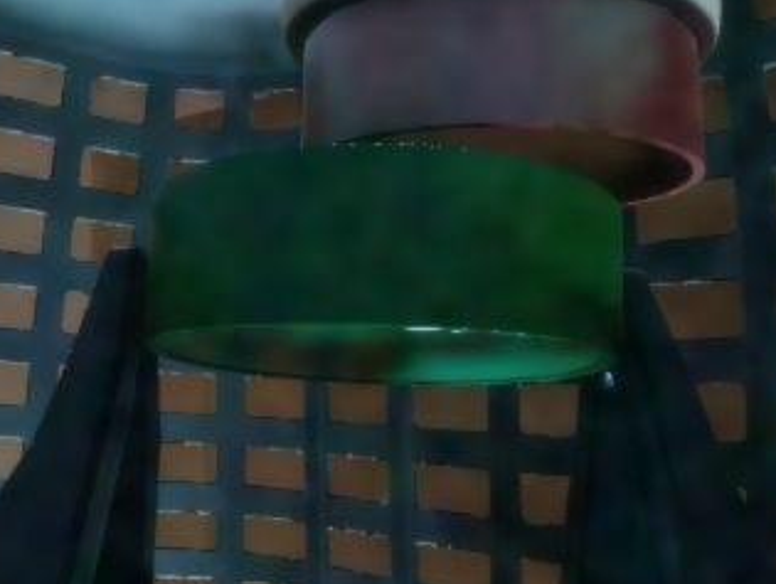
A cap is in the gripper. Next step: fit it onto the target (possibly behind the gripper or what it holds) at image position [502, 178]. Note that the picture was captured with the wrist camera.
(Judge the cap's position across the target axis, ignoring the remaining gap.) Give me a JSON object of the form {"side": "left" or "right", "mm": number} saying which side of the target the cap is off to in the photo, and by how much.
{"side": "left", "mm": 16.7}

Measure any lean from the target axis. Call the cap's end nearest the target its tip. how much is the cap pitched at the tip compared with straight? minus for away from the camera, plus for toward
-5°

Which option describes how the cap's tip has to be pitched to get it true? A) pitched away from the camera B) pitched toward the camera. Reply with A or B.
B
